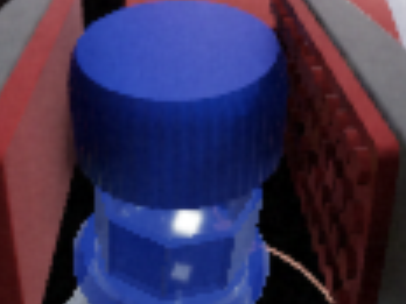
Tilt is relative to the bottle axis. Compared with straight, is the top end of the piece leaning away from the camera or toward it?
Away
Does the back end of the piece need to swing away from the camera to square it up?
No
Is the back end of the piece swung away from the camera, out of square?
Yes
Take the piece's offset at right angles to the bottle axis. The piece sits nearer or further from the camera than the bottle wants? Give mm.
Further, 2.9 mm.
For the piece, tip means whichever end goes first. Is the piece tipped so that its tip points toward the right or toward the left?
Its tip points toward the right.
